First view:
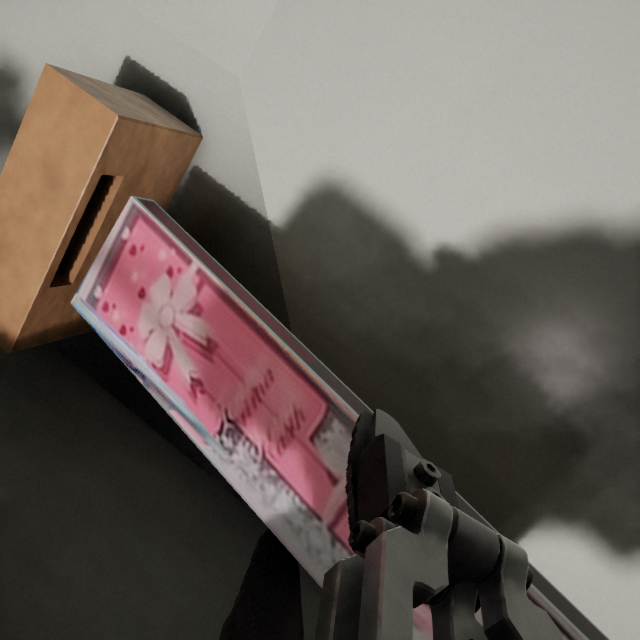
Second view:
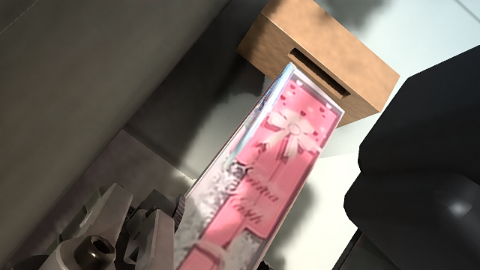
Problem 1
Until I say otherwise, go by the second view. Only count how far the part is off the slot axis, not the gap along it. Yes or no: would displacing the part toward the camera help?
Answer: No
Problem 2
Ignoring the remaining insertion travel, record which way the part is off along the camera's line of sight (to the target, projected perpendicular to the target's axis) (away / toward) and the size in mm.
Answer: Toward, 3.4 mm
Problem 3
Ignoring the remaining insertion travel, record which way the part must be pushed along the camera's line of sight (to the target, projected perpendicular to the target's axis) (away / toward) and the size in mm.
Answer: Away, 3.4 mm
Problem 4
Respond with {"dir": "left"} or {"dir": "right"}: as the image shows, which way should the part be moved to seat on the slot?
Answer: {"dir": "left"}
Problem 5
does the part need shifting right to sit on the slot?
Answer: no
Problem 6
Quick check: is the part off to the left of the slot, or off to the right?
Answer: It's off to the right.
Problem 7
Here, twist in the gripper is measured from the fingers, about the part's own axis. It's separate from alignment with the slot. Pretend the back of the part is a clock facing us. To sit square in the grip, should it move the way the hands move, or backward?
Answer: It should move backward, 2°.
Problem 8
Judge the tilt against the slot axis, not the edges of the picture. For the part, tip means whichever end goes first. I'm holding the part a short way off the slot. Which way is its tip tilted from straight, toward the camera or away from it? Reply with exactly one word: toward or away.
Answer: away
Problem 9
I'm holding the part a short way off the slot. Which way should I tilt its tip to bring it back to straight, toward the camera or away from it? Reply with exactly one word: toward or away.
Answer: toward
